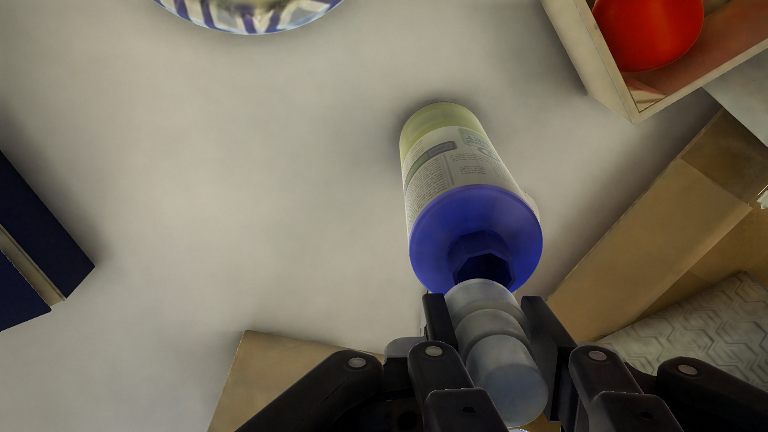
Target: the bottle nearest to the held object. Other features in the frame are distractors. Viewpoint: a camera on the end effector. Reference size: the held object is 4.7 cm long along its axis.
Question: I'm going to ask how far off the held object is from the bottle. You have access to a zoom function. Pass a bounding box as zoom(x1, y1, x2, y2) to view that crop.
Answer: zoom(340, 152, 620, 432)
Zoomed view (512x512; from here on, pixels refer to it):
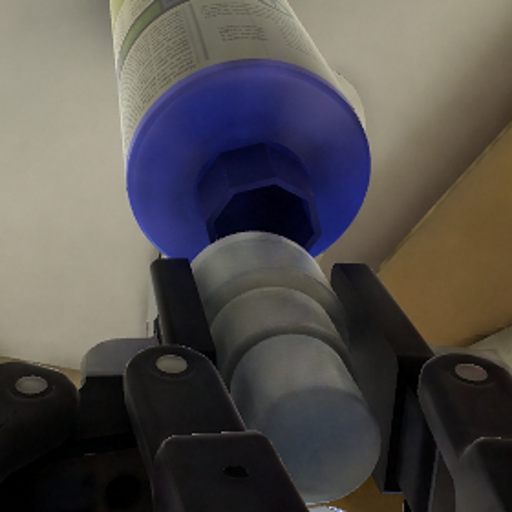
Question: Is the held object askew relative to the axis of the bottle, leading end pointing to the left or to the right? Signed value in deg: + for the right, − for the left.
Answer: -4
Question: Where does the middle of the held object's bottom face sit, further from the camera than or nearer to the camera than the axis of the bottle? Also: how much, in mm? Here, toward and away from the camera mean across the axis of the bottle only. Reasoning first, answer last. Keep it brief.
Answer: Leading end at (251, 302), bottle at (263, 228)
Gap along the axis ≈ 11.9 mm
Pushed straight on, it lands at (241, 264)
Its miss has a component of 28.5 px further from the camera
Scale that way ≈ 4.31 px/mm
Offset = 28.5 / 4.31 = 6.6 mm
Final answer: further, 6.6 mm
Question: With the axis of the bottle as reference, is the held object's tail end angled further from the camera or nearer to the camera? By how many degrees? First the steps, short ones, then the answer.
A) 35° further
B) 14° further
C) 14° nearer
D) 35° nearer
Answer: Leading end at (251, 302)
30 mm back along its center line: (285, 382)
If it were straight, that would be at (283, 425)
The difference has a component of 36.3 px nearer to the camera
At about 4.93 px/mm, that's 36.3 / 4.93 = 7.4 mm
Its tail end leans asin(7.4 / 30) = 14° that way, so its leading end points further from the camera
Final answer: C
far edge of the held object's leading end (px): (272, 369)
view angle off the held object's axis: 25°
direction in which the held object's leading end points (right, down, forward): [0.00, -0.21, 0.98]
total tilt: 15°
